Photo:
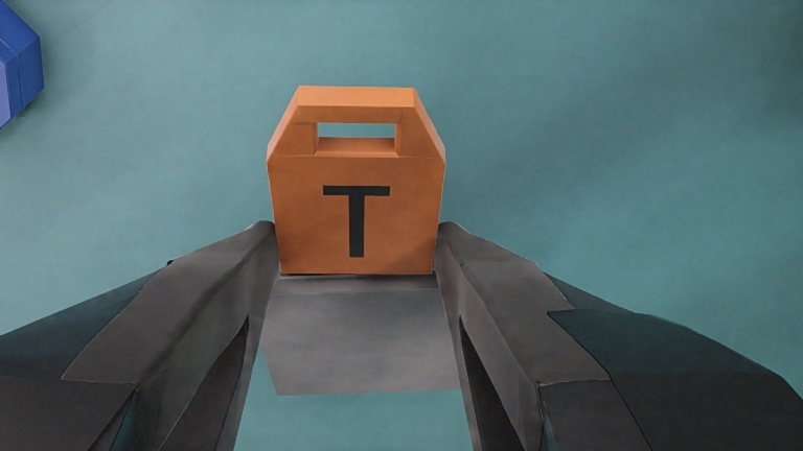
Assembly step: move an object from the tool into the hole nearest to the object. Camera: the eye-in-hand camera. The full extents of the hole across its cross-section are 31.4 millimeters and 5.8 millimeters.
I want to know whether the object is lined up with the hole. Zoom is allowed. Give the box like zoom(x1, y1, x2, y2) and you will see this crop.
zoom(150, 0, 510, 360)
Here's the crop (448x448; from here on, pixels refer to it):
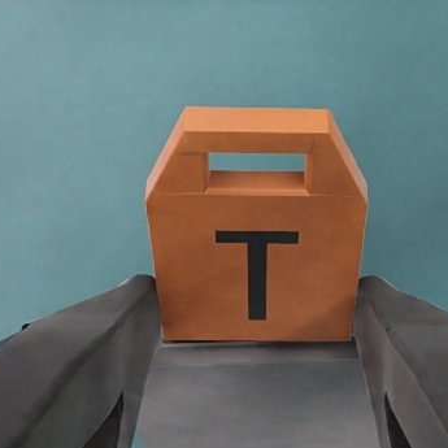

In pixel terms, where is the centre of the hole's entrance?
[258, 326]

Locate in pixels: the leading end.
[257, 330]

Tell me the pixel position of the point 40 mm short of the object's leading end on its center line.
[257, 162]

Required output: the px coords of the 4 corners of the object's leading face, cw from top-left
[165, 318], [349, 319], [350, 342], [163, 341]

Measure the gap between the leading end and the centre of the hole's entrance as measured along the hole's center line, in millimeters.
2.3 mm

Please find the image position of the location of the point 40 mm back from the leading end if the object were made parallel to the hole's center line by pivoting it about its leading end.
[236, 159]

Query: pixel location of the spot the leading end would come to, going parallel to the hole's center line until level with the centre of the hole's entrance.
[258, 338]

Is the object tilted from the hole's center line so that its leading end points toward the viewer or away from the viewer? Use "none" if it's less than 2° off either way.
none

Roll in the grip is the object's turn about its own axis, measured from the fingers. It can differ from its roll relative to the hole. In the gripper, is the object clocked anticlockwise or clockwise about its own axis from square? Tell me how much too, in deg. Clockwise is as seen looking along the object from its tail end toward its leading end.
0°

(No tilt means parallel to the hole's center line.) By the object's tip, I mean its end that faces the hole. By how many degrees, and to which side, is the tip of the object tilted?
4° to the left

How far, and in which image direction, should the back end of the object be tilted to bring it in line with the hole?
4° to the left

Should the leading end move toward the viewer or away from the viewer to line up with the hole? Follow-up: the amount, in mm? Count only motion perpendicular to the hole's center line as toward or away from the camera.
Away, 2.4 mm

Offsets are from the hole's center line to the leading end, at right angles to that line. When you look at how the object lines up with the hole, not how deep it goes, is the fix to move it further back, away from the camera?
Yes

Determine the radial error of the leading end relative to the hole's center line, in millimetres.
2.4 mm
